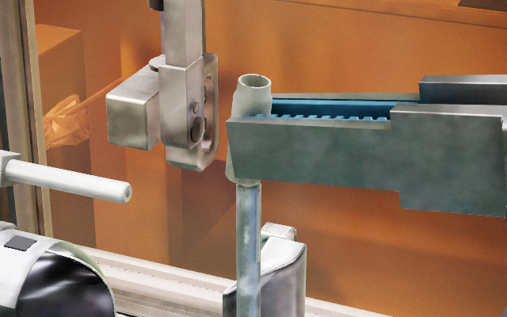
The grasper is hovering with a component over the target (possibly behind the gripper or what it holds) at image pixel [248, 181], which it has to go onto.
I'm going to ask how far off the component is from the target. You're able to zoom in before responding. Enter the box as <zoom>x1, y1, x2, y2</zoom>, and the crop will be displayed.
<zoom>180, 70, 320, 210</zoom>
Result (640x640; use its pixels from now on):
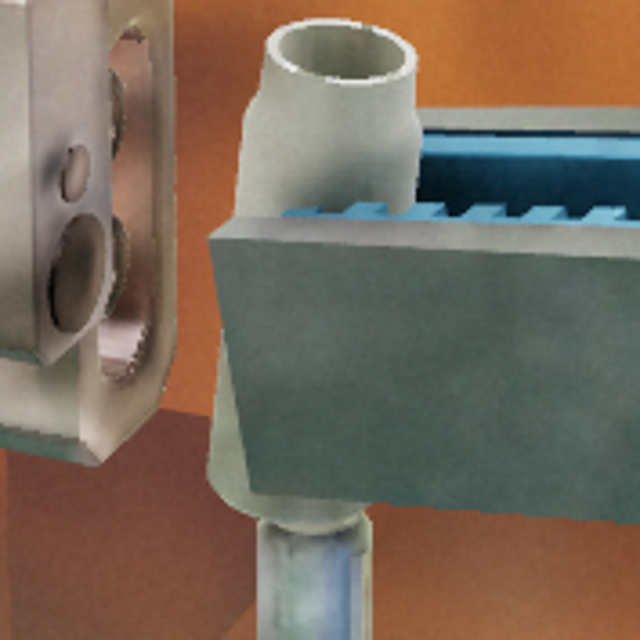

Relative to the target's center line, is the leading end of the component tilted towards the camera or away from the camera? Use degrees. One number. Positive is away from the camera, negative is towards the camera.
3

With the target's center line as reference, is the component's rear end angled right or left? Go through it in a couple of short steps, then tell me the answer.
Leading end at (292, 485)
30 mm back along its center line: (340, 59)
If it were straight, that would be at (292, 47)
The difference has a component of 48.2 px right
At about 16.39 px/mm, that's 48.2 / 16.39 = 2.9 mm
Its rear end leans asin(2.9 / 30) = 6° that way, so its leading end points left
Final answer: right

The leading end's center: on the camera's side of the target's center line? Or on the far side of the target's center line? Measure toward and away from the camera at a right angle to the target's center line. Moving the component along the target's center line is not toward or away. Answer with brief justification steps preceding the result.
Leading end at (292, 485), target at (314, 510)
Gap along the axis ≈ 3.1 mm
Pushed straight on, it lands at (292, 528)
Its miss has a component of 17.9 px towards the camera
Scale that way ≈ 7.14 px/mm
Offset = 17.9 / 7.14 = 2.5 mm
Final answer: camera's side
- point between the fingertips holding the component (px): (329, 297)
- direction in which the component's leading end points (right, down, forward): [-0.10, 0.87, 0.48]
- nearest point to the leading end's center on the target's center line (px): (315, 467)
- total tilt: 6 deg
